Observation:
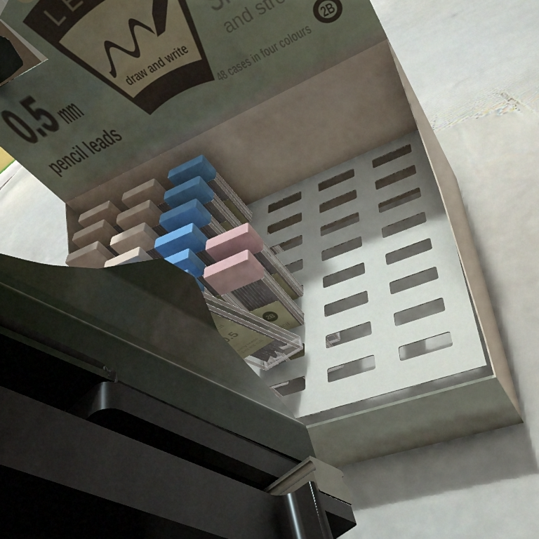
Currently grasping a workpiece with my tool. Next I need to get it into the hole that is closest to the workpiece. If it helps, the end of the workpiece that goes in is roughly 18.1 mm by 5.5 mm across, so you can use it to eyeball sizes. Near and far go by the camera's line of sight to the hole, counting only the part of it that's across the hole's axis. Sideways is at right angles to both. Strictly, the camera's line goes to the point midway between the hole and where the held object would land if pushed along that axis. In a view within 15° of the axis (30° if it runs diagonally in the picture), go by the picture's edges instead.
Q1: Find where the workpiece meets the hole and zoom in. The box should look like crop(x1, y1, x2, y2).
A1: crop(160, 220, 330, 390)
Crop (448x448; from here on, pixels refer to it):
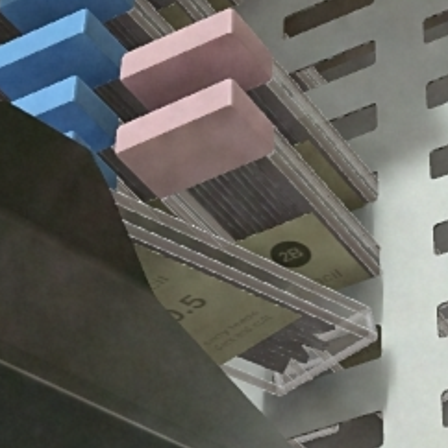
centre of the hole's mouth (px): x=326, y=358
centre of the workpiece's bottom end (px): x=326, y=352
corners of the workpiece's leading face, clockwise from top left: x=273, y=364, x=372, y=305, x=381, y=340, x=280, y=399
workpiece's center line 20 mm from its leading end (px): x=229, y=312
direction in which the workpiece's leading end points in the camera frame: [0.64, 0.35, 0.68]
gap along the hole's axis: 3.2 mm
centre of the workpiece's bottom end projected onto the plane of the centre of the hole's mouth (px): x=337, y=364
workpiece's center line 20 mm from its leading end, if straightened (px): x=249, y=275
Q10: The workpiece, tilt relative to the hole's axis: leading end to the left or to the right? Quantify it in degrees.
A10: 15° right
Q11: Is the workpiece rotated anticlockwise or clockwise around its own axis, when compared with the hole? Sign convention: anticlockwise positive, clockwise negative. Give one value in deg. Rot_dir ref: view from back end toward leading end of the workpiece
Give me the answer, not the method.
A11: 6
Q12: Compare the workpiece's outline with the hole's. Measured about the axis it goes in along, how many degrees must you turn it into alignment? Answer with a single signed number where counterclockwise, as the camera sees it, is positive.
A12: -6 degrees
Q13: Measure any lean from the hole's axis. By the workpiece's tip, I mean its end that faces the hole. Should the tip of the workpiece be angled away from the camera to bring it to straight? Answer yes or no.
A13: no
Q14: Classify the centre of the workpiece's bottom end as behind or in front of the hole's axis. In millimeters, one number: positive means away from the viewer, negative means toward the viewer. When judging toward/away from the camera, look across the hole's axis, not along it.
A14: -2.4
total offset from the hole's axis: 2.5 mm
